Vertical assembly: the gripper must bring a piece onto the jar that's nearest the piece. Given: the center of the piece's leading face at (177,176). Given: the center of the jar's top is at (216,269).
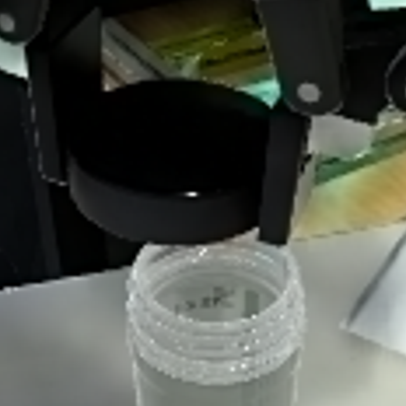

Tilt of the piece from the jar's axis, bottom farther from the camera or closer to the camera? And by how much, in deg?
1 degree farther
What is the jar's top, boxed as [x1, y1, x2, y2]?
[131, 217, 300, 329]
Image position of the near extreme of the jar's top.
(218,330)
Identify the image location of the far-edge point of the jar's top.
(213,217)
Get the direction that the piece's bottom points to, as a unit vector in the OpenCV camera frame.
[-0.11, 0.75, 0.66]
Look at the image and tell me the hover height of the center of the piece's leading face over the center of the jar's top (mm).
28.2
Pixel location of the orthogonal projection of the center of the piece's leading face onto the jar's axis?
(216,176)
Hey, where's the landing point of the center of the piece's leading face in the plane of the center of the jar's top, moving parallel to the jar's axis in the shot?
(180,269)
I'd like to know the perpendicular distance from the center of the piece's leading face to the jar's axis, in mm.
8.9
